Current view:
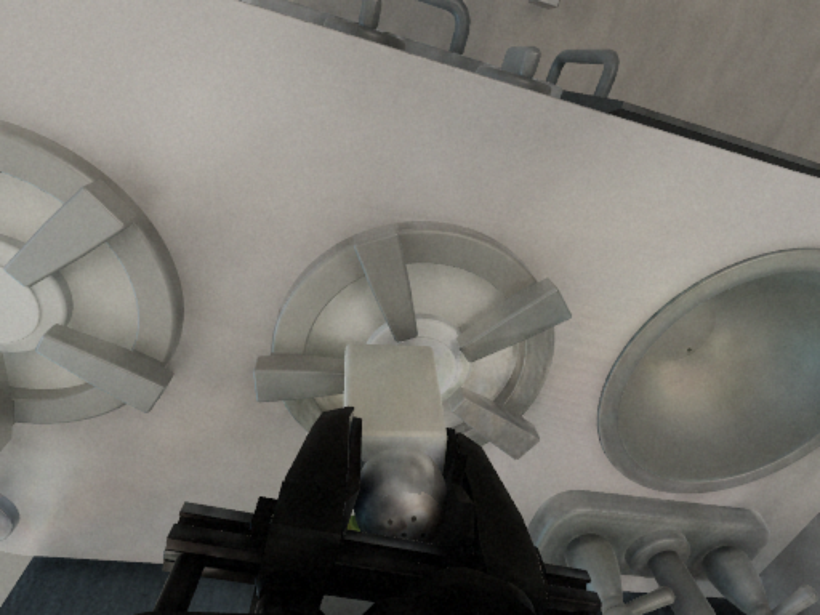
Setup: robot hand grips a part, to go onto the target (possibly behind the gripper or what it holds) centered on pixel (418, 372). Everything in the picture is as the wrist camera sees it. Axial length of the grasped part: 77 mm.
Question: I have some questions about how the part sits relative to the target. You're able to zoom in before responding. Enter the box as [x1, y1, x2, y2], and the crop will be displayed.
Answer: [160, 135, 640, 615]
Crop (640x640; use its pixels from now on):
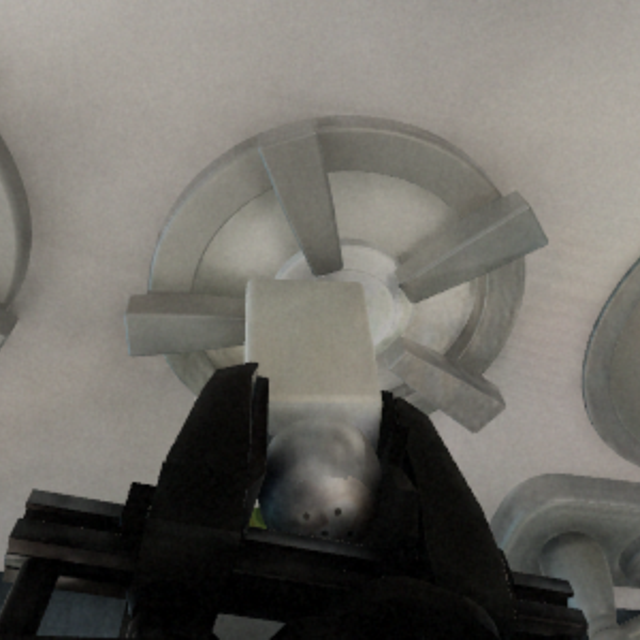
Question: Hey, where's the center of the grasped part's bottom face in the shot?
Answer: (303, 331)
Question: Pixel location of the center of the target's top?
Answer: (343, 316)
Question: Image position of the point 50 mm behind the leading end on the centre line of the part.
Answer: (310, 437)
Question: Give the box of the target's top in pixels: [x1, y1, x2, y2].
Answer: [290, 271, 396, 357]
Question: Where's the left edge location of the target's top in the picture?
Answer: (290, 324)
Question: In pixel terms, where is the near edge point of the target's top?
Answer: (338, 271)
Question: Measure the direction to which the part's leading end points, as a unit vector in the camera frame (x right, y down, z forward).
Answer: [-0.08, -0.33, 0.94]
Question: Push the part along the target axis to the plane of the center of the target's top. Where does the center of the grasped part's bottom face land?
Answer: (299, 296)
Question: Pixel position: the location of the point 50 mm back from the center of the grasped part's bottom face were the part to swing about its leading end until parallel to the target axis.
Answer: (315, 463)
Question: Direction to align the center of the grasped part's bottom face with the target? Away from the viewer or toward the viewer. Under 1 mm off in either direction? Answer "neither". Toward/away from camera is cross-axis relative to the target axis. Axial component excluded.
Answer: away
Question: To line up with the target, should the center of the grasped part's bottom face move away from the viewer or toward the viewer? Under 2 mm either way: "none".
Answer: away
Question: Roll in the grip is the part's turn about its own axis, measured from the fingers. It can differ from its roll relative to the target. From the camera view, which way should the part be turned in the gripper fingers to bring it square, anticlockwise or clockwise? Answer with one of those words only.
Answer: clockwise
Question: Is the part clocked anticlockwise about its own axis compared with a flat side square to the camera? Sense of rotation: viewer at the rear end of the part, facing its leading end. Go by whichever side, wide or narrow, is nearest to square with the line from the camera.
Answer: no
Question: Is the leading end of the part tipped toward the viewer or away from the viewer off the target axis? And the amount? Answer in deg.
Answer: away, 9 degrees
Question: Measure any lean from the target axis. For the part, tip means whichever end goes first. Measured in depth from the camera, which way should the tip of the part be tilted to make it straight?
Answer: Toward the camera
